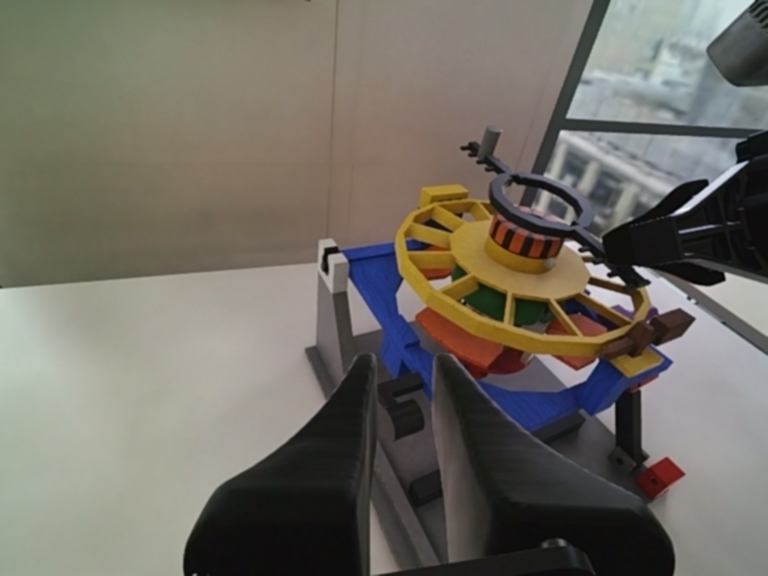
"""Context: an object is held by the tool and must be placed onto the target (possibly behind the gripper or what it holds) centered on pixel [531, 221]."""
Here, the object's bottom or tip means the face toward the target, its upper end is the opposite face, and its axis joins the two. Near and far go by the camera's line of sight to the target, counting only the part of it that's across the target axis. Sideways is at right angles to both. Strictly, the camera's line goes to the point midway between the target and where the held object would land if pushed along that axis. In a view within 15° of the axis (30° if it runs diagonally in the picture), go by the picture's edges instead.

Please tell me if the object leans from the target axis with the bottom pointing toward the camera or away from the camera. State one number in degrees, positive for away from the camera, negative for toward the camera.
6
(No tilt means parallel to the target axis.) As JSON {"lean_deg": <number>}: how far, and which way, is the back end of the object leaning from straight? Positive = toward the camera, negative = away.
{"lean_deg": 6}
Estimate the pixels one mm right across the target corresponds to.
1.2
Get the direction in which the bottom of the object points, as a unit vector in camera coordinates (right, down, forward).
[-0.15, 0.71, 0.69]
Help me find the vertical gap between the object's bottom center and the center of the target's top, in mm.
15
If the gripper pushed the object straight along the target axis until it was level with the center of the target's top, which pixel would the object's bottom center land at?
[531, 222]
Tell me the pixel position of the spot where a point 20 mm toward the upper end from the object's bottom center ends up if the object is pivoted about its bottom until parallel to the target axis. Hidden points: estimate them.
[546, 184]
